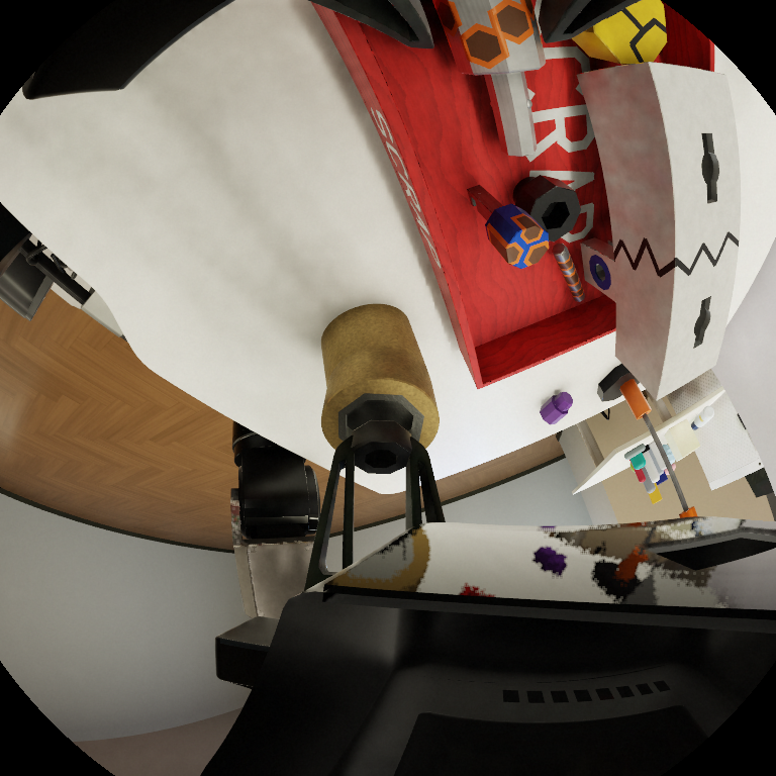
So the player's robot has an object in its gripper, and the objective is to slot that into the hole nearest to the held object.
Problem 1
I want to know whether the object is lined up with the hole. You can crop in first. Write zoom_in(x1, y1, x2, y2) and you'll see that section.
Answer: zoom_in(300, 330, 440, 470)
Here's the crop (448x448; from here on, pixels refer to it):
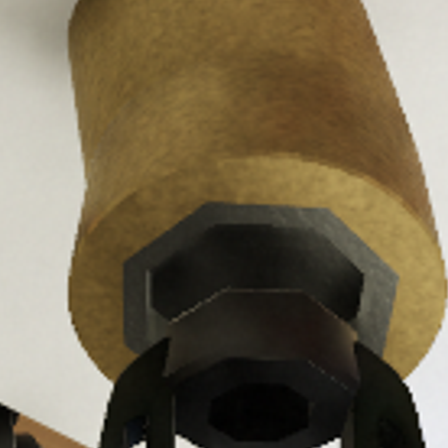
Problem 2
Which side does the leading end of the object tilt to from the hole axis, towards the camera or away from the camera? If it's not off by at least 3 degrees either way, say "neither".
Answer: Towards
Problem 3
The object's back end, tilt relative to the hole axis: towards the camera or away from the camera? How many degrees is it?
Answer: Away, 7 degrees
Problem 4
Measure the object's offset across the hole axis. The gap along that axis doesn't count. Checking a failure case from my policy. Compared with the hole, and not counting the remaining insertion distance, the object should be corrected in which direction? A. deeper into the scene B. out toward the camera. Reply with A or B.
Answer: B
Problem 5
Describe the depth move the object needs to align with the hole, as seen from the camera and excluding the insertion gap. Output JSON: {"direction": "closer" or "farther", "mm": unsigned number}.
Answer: {"direction": "closer", "mm": 2}
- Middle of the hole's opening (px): [257, 311]
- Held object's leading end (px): [258, 345]
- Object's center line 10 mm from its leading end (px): [260, 407]
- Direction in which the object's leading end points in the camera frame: [-0.03, -0.68, 0.73]
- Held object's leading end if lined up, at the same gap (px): [258, 335]
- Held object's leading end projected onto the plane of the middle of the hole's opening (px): [258, 322]
